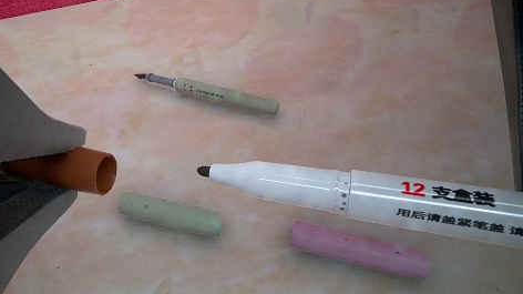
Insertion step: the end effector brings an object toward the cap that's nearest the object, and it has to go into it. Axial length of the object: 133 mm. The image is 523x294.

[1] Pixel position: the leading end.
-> [197, 170]

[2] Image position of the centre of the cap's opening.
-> [106, 174]

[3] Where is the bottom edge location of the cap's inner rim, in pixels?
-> [102, 193]

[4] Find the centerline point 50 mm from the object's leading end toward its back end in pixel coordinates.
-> [442, 207]

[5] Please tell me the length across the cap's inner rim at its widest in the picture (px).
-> 37 px

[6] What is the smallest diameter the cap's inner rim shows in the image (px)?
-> 19 px

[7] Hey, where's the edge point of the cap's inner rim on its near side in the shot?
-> [96, 173]

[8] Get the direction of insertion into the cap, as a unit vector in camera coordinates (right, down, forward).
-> [-0.91, -0.13, 0.40]

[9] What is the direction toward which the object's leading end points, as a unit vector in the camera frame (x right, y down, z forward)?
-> [-0.93, -0.11, 0.34]

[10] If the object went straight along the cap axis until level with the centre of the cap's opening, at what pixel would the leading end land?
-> [111, 153]

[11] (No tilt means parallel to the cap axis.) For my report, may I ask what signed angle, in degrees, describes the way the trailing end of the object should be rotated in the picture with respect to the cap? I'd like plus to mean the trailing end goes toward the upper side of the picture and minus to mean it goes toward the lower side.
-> -2°

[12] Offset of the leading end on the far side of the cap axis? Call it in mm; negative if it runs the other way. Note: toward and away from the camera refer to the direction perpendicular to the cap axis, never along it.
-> 0.2

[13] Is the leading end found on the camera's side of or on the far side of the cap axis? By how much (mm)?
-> far side, 0.2 mm

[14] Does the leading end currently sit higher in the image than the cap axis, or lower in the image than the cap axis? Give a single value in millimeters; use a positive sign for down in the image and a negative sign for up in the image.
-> -5.3

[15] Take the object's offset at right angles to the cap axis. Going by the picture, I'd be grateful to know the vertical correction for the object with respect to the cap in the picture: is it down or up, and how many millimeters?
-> Down, 5.3 mm

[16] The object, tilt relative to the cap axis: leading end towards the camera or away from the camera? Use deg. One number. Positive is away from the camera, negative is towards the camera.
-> -3
